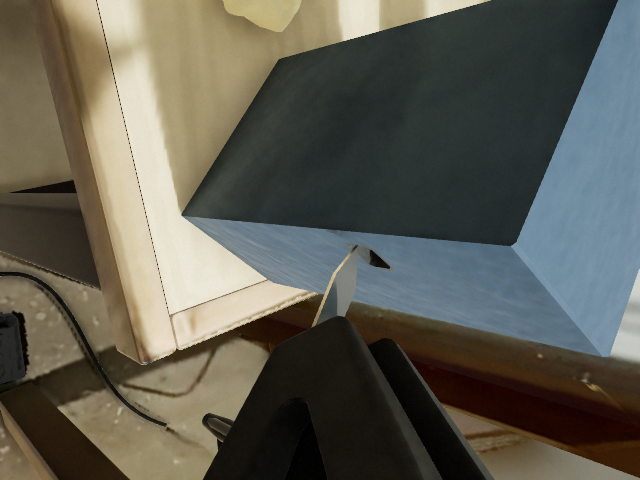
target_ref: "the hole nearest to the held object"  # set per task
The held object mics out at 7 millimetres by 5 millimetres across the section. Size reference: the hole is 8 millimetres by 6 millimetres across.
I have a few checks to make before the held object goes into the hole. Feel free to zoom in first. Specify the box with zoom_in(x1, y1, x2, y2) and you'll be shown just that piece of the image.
zoom_in(290, 190, 420, 320)
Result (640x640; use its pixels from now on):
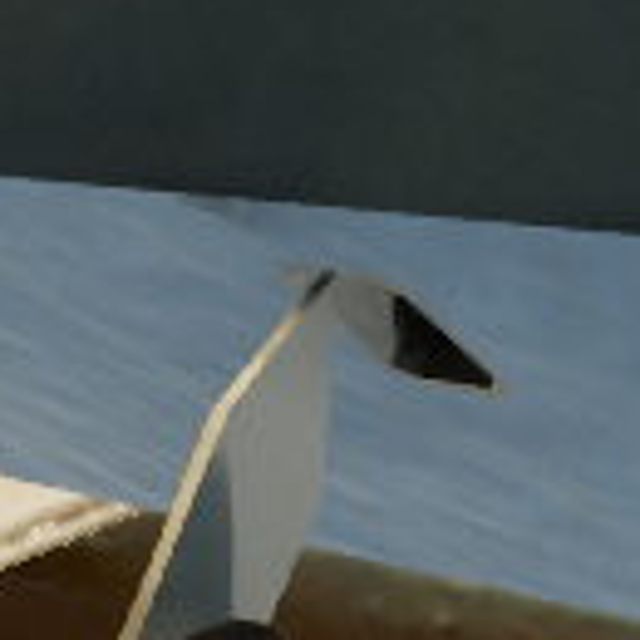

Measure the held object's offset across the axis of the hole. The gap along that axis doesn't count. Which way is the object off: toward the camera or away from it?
Toward the camera, 5.6 mm.

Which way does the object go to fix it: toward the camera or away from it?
Away from the camera, 5.6 mm.

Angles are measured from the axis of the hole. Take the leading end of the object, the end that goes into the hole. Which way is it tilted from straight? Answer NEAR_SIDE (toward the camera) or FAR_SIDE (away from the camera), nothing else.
FAR_SIDE

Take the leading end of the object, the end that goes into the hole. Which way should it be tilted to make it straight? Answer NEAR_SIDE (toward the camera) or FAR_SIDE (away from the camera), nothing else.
NEAR_SIDE

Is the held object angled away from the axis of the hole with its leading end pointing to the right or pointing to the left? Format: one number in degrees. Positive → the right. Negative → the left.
-5
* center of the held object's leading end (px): [330, 274]
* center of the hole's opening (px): [396, 331]
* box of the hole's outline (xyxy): [285, 272, 507, 391]
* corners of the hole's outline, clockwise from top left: [285, 272], [391, 284], [507, 391], [401, 375]
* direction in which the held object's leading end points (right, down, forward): [0.35, -0.80, 0.49]
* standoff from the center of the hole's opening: 0.0009 m
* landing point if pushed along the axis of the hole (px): [341, 253]
